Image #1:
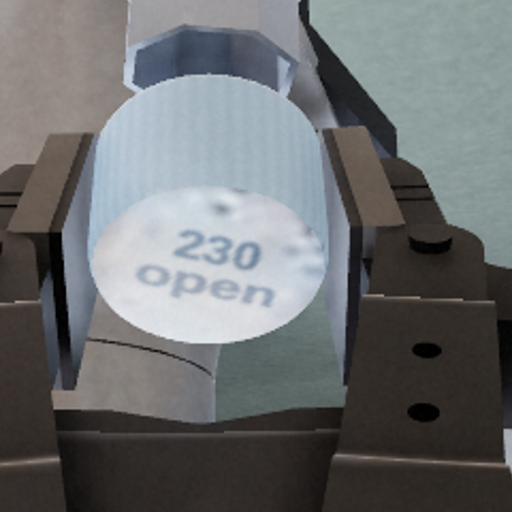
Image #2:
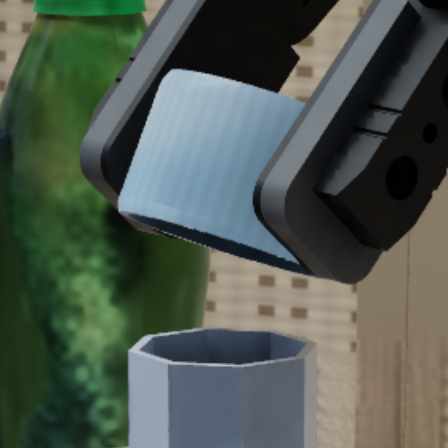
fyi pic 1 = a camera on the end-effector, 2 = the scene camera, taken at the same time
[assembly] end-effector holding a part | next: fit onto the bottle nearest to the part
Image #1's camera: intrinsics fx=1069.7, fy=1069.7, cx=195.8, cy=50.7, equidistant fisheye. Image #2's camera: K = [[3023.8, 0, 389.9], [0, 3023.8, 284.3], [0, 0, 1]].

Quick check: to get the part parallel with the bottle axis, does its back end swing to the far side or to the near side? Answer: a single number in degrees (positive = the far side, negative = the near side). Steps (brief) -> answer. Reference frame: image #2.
If it were straight, the part would be seen about 80° from end-on
It's seen about 94° from end-on
Its back end leans 94 - 80 = 14° to the far side, so its leading end points to the near side
Final answer: -14
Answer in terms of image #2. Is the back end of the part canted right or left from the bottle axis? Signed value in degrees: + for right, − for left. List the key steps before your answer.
Leading end at (224, 245)
20 mm back along its center line: (265, 117)
If it were straight, that would be at (224, 111)
The difference has a component of 40.9 px right
At about 6.76 px/mm, that's 40.9 / 6.76 = 6.1 mm
Its back end leans asin(6.1 / 20) = 18° that way, so its leading end points left
Final answer: 18
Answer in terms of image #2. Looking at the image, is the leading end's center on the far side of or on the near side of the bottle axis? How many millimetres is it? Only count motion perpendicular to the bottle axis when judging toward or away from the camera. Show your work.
Image #2: leading end at (224, 245), bottle at (223, 346)
Image #1: leading end at (208, 162), bottle at (209, 73)
Let g be the gap along the axis, d the offset away from image #2's camera, and s the offset to the right in image #2
s ≈ 0.2 mm
In image #2 it looks 15.0 mm out along the axis: 0.98 g + 0.21 d = 15.0
In image #1 it looks 0.2 mm across the axis (right is positive): -0.77 d + 0.64 s = 0.2
Solving: g = 15.3 mm, d = -0.1 mm
Final answer: 0.1 mm to the near side
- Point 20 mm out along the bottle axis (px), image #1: (206, 189)
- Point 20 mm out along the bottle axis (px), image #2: (223, 214)
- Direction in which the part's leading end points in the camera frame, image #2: [-0.30, 0.95, -0.07]
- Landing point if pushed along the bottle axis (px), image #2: (224, 346)
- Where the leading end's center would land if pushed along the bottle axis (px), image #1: (211, 73)
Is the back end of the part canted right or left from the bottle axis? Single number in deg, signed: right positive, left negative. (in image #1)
1
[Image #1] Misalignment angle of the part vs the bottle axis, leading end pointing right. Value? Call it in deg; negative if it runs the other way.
-1
